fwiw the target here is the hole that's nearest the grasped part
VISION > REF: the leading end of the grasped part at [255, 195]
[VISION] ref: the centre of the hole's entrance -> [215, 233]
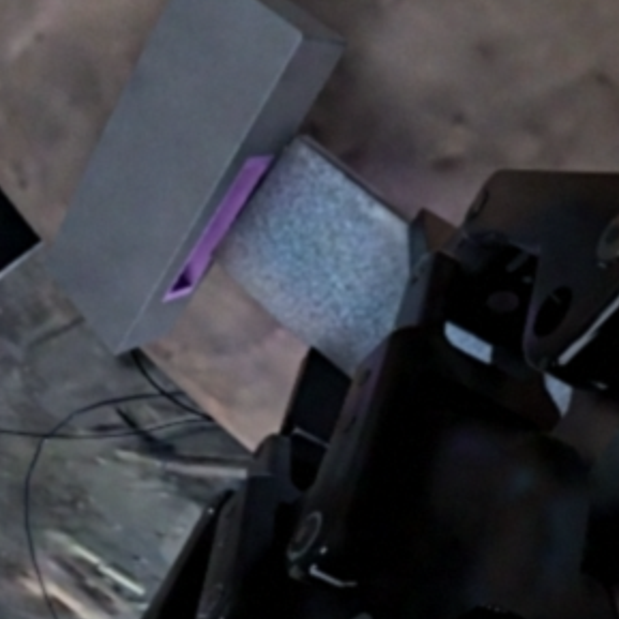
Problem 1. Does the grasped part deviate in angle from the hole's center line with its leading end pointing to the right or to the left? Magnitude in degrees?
0°
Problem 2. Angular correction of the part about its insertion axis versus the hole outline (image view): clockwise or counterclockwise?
counterclockwise
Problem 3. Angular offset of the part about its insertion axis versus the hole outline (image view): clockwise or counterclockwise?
clockwise
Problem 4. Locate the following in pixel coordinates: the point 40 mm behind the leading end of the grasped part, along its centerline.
[358, 285]
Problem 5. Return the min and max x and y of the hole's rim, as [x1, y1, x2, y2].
[168, 165, 267, 294]
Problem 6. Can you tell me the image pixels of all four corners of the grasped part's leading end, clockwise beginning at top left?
[292, 132], [305, 132], [223, 251], [208, 255]
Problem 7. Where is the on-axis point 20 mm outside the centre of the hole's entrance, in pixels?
[263, 279]
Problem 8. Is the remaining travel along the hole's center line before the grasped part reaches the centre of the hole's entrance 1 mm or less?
yes
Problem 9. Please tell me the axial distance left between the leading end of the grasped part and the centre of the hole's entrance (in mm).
0.2 mm
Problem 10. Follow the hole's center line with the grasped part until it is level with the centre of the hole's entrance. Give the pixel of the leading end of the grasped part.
[255, 195]
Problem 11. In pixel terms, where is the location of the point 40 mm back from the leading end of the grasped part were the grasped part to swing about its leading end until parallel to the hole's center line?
[357, 285]
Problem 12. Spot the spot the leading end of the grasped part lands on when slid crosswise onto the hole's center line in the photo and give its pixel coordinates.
[216, 233]
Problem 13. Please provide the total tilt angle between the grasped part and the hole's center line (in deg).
1°
